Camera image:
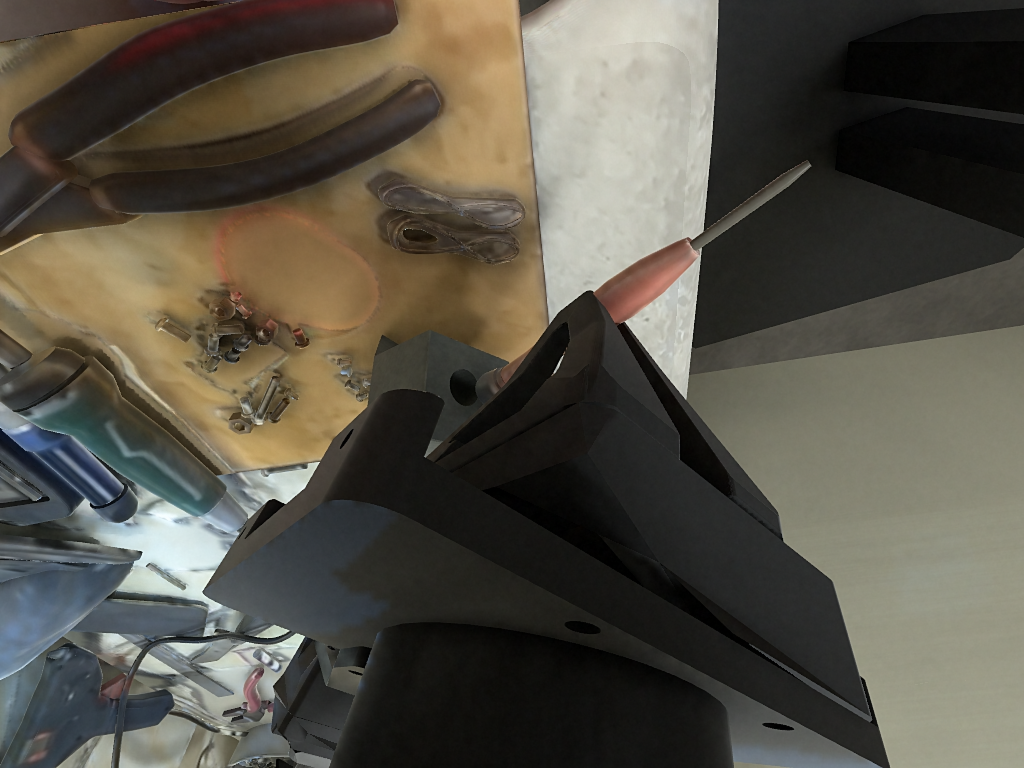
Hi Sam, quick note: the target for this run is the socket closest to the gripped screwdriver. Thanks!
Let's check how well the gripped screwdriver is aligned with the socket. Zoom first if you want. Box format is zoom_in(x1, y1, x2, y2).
zoom_in(420, 340, 530, 450)
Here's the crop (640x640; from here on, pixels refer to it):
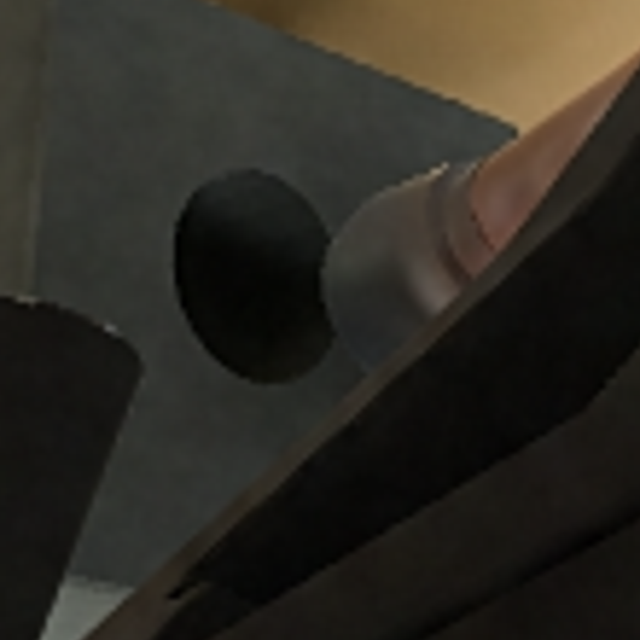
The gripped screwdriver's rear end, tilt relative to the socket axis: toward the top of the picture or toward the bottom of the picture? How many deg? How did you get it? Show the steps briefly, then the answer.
Leading end at (386, 318)
10 mm back along its center line: (475, 254)
If it were straight, that would be at (491, 288)
The difference has a component of 37.4 px toward the top of the picture
At about 15.57 px/mm, that's 37.4 / 15.57 = 2.4 mm
Its rear end leans asin(2.4 / 10) = 14° that way, so its leading end points toward the bottom of the picture
=> up, 14°
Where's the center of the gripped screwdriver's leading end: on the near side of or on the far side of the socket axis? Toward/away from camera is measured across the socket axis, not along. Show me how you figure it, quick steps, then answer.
Leading end at (386, 318), socket at (259, 275)
Gap along the axis ≈ 3.7 mm
Pushed straight in, it lands at (349, 328)
Its miss has a component of 70.8 px to the far side
Scale that way ≈ 11.0 px/mm
Offset = 70.8 / 11.0 = 6.4 mm
=> far side
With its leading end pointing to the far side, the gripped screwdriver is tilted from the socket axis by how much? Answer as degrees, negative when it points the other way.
1
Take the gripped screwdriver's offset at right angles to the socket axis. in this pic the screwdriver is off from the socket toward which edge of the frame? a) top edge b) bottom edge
b
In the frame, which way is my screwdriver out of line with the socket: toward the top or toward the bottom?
bottom
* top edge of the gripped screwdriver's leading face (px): (347, 239)
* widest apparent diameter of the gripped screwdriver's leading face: 178 px
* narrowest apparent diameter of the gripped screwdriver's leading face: 126 px
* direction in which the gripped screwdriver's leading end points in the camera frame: [-0.61, 0.43, 0.67]
